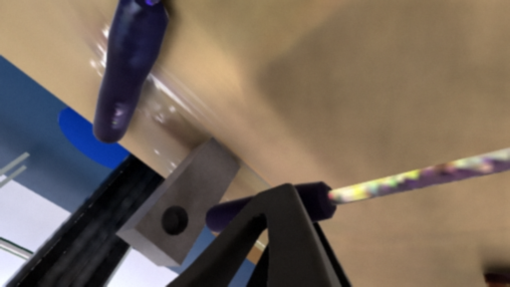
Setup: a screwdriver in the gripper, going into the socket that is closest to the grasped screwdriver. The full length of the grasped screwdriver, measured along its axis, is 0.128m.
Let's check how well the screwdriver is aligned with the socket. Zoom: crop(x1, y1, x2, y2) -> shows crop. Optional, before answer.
crop(140, 167, 260, 287)
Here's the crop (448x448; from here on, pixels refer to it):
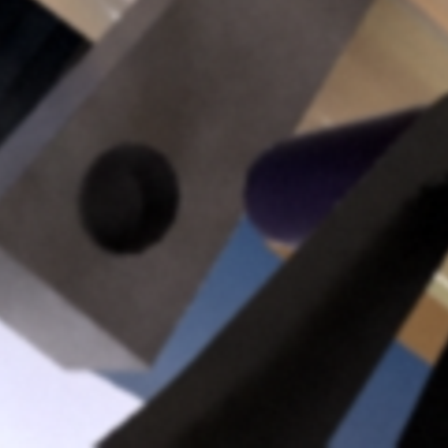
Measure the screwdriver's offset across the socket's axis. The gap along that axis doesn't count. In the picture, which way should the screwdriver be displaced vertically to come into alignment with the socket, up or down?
Up
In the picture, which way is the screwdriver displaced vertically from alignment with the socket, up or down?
Down
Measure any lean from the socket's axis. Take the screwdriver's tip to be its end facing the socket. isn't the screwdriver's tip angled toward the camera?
yes
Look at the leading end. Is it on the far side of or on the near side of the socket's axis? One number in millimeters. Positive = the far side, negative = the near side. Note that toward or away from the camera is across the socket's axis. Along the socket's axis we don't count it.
2.8
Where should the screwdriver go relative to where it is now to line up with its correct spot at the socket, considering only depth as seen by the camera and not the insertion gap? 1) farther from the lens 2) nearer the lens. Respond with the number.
2
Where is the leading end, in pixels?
(275, 195)
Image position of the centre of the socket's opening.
(130, 197)
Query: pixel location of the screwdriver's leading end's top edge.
(267, 145)
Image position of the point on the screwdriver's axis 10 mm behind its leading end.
(333, 183)
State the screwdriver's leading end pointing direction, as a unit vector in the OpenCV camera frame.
[-0.77, 0.32, 0.55]
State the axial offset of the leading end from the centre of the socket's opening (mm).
30.6
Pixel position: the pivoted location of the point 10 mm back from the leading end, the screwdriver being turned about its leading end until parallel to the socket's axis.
(326, 183)
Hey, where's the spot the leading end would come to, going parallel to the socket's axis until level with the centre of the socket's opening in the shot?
(153, 223)
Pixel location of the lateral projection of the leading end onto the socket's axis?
(250, 164)
